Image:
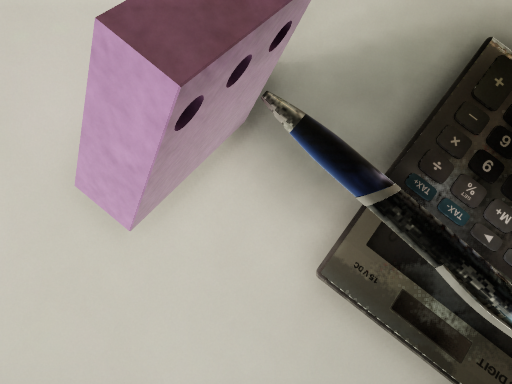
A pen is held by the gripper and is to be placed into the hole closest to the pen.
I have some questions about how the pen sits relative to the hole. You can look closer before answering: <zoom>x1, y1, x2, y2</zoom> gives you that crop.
<zoom>190, 0, 340, 150</zoom>
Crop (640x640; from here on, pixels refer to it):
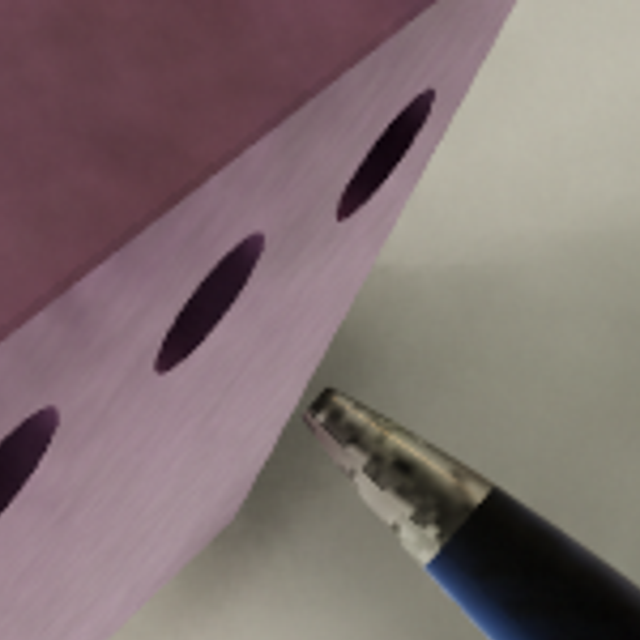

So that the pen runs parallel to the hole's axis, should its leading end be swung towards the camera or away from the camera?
Away

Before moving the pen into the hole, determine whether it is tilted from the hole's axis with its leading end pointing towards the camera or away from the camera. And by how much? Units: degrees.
Towards, 5.8°

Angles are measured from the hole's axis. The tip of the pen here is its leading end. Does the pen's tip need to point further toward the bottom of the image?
Yes
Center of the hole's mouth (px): (209, 304)
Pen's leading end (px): (315, 401)
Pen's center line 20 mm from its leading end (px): (513, 573)
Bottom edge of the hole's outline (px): (157, 373)
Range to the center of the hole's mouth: 17.3 cm
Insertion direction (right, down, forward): [-0.77, -0.63, 0.05]
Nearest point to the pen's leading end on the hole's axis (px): (324, 395)
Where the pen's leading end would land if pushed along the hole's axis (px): (199, 309)
